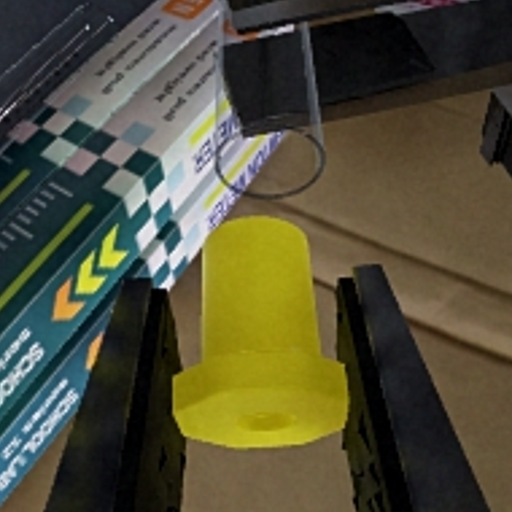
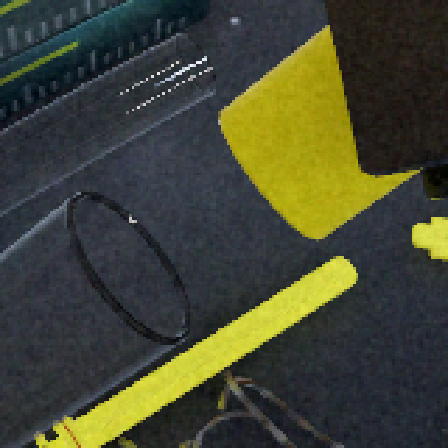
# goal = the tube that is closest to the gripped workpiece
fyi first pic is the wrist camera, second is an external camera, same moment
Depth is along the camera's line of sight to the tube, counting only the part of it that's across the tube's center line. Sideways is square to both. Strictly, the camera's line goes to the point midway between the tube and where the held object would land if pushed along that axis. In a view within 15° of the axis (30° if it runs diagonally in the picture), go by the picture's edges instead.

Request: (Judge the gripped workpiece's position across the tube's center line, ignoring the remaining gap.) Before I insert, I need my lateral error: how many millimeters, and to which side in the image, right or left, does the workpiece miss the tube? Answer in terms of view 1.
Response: 2.9 mm, left
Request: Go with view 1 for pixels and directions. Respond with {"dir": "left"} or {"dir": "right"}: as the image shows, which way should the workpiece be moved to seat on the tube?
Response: {"dir": "right"}
